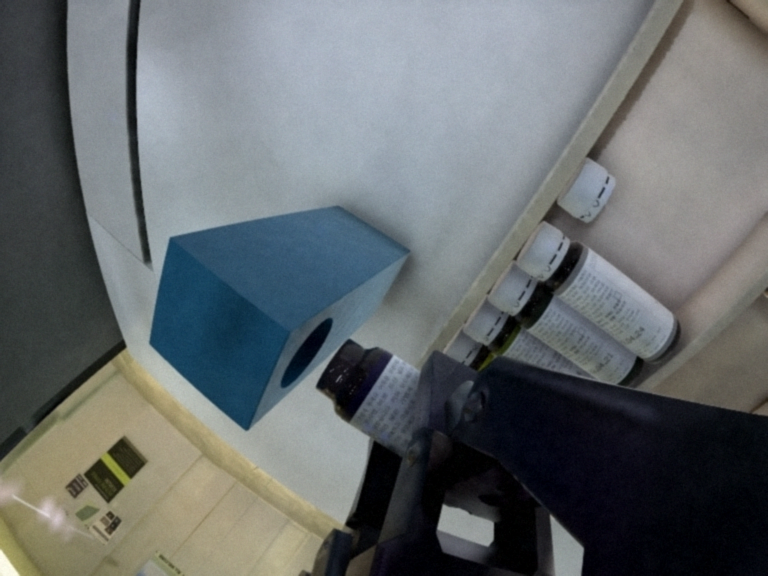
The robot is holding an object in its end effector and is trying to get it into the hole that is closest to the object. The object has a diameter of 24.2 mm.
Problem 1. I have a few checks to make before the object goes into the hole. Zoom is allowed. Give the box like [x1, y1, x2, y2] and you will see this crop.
[240, 260, 450, 470]
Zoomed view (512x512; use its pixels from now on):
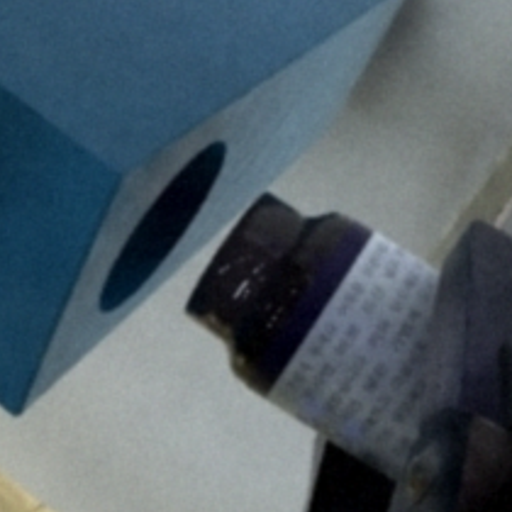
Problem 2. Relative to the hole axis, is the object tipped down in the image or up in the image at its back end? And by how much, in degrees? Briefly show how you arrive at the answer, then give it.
Leading end at (226, 253)
20 mm back along its center line: (366, 344)
If it were straight, that would be at (364, 347)
The difference has a component of 4.0 px up in the image
At about 8.31 px/mm, that's 4.0 / 8.31 = 0.5 mm
Its back end leans asin(0.5 / 20) = 1° that way, so its leading end points down in the image
Answer: up, 1°
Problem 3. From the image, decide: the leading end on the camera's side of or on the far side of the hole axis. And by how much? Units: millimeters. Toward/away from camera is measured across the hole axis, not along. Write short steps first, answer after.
Leading end at (226, 253), hole at (164, 228)
Gap along the axis ≈ 10.2 mm
Pushed straight in, it lands at (159, 206)
Its miss has a component of 16.6 px towards the camera
Scale that way ≈ 1.65 px/mm
Offset = 16.6 / 1.65 = 10.1 mm
Answer: camera's side, 10.1 mm
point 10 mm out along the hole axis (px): (225, 271)
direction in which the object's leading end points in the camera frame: [-0.84, -0.53, 0.11]
